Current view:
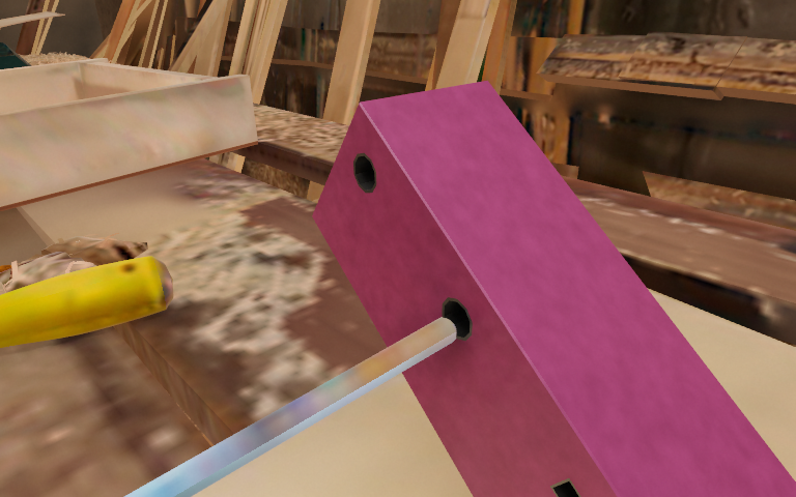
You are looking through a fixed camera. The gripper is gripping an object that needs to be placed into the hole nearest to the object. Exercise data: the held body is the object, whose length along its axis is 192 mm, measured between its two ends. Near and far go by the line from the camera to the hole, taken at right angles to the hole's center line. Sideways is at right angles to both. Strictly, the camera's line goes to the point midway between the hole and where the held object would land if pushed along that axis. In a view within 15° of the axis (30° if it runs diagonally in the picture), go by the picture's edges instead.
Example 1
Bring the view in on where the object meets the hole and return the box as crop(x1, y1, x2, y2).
crop(330, 260, 480, 410)
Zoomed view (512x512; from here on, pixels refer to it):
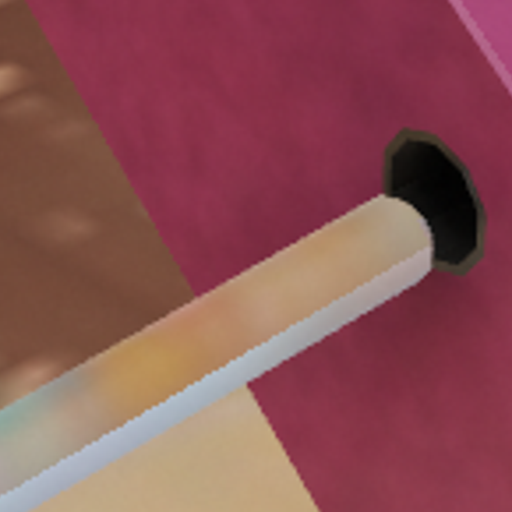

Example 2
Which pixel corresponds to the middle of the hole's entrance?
[432, 201]

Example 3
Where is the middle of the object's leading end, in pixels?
[417, 227]

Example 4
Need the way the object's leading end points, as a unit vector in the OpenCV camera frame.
[0.79, -0.36, 0.50]

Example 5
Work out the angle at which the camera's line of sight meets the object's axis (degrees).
58.8°

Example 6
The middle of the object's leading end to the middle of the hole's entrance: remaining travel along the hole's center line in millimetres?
1.3 mm

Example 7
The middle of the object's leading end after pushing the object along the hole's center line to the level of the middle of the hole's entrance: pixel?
[431, 220]

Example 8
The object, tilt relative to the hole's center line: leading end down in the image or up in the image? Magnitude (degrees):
up, 4.6°

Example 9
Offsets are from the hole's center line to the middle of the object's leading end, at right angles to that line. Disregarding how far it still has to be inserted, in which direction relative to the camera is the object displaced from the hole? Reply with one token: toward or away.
away

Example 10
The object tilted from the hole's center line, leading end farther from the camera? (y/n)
no

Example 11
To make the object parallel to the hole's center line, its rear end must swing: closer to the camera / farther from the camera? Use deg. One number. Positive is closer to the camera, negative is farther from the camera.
3.6
